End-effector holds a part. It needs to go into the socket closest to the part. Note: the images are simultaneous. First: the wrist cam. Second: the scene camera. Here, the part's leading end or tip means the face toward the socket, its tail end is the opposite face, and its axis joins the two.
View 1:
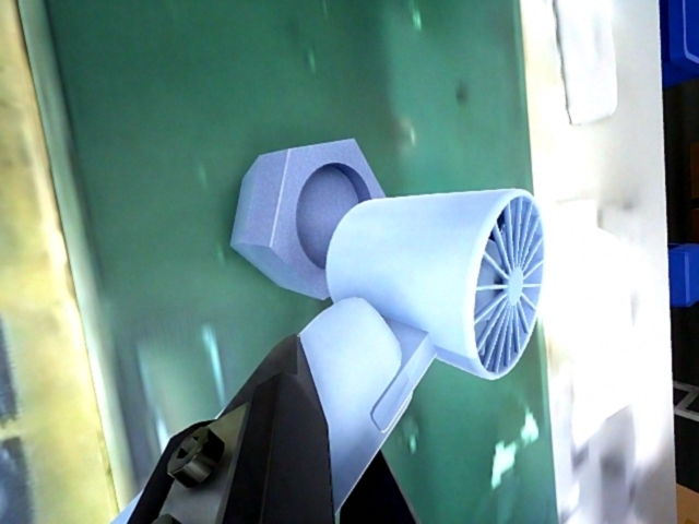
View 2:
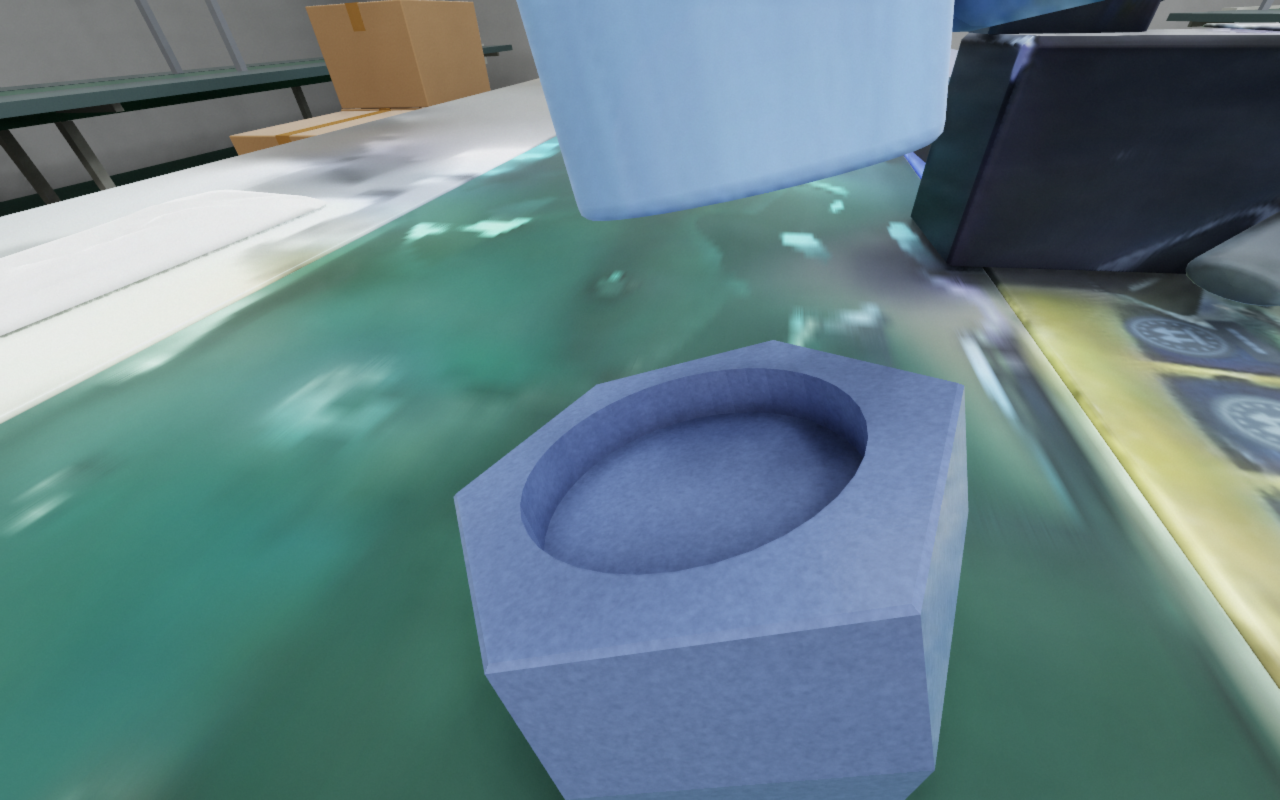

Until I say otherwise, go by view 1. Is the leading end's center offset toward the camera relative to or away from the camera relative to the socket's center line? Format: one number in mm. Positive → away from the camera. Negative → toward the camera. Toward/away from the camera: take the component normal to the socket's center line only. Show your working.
View 1: leading end at (373,262), socket at (339,219)
View 2: leading end at (745,177), socket at (681,443)
Let g be the gap along the axis, d the offset away from view 1's camera, and s the offset downward in view 1
s ≈ 18.7 mm
In view 1 it looks 14.8 mm out along the axis: 0.7 g + 0.71 d - 0.06 s = 14.8
In view 2 it looks 21.2 mm across the axis (right is positive): -0.86 d + 0.52 s = 21.2
Solving: g = 36.3 mm, d = -13.3 mm
Answer: -13.3
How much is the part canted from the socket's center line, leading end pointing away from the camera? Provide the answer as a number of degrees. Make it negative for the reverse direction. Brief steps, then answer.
Leading end at (373,262)
50 mm back along its center line: (496,283)
If it were straight, that would be at (501,283)
The difference has a component of 4.3 px toward the camera
At about 1.06 px/mm, that's 4.3 / 1.06 = 4.1 mm
Its tail end leans asin(4.1 / 50) = 5° that way, so its leading end points away from the camera
Answer: 5
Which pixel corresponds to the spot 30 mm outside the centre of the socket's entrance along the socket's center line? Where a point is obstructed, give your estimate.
(385,220)
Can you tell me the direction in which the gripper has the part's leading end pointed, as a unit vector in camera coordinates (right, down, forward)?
[-0.67, -0.12, 0.73]
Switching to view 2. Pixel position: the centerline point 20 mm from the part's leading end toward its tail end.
(725,19)
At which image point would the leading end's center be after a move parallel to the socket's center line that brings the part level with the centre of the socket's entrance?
(785,386)
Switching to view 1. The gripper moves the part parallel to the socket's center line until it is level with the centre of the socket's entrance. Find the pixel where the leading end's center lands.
(317,253)
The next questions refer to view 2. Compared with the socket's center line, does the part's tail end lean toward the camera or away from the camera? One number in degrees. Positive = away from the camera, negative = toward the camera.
-2
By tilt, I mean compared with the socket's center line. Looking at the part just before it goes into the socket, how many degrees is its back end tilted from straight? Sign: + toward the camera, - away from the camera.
+2°
